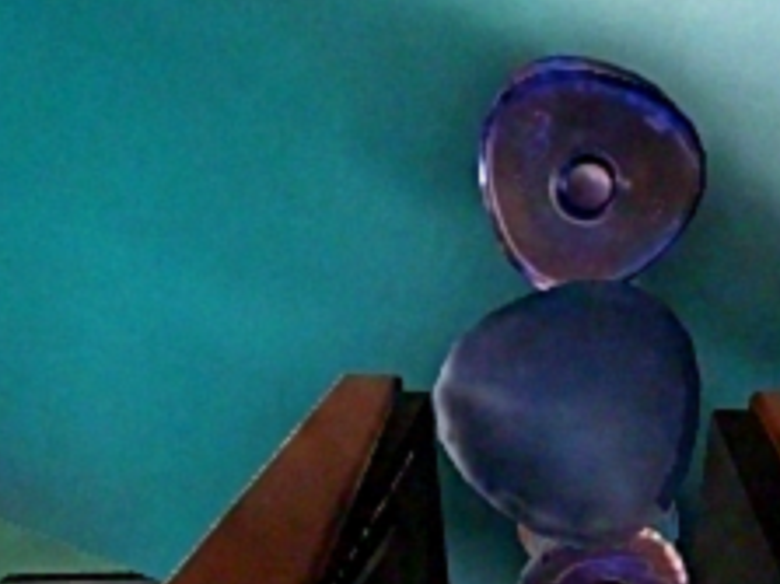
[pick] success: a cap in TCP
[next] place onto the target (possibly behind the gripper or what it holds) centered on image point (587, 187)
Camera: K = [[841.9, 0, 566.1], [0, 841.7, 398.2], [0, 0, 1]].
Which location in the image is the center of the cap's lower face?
(574, 410)
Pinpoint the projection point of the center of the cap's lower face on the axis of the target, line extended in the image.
(598, 265)
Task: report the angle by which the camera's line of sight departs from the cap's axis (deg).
3 degrees
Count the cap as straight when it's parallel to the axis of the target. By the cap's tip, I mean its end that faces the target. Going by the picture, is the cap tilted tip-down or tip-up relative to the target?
tip-down
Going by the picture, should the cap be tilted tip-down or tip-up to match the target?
tip-up
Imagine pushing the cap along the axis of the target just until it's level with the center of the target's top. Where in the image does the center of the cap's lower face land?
(571, 293)
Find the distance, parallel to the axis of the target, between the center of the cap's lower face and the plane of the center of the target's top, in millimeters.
Unclear when looking along the axis: probably 27 to 38 mm. A look from the side would settle it.
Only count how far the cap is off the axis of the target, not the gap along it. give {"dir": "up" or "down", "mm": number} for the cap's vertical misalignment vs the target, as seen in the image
{"dir": "down", "mm": 11.2}
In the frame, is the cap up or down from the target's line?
It's down from the line in the frame.
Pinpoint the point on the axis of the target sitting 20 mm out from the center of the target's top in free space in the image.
(594, 235)
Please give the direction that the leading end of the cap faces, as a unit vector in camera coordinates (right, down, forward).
[-0.04, 0.00, 1.00]
